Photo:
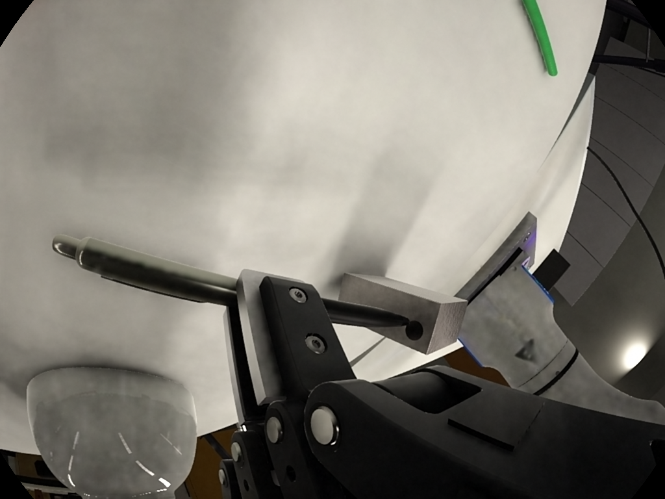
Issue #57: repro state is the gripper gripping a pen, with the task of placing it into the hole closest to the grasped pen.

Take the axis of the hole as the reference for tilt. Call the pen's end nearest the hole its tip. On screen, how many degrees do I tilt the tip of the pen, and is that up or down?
10°, up
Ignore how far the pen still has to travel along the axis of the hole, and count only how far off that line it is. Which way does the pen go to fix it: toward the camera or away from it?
Toward the camera, 1.6 mm.
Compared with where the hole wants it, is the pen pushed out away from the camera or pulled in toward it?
Pushed out
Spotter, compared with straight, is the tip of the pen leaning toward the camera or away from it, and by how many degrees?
Toward the camera, 6°
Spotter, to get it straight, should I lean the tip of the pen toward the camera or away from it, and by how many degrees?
Away from the camera, 6°
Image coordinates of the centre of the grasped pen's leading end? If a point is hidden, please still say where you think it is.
(406, 321)
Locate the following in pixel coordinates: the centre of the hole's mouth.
(414, 330)
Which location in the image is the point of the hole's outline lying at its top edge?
(412, 320)
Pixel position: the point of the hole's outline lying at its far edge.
(405, 332)
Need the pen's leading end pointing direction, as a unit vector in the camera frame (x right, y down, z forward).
[0.80, 0.26, 0.54]
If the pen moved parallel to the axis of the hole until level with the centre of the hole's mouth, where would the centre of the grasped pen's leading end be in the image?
(409, 321)
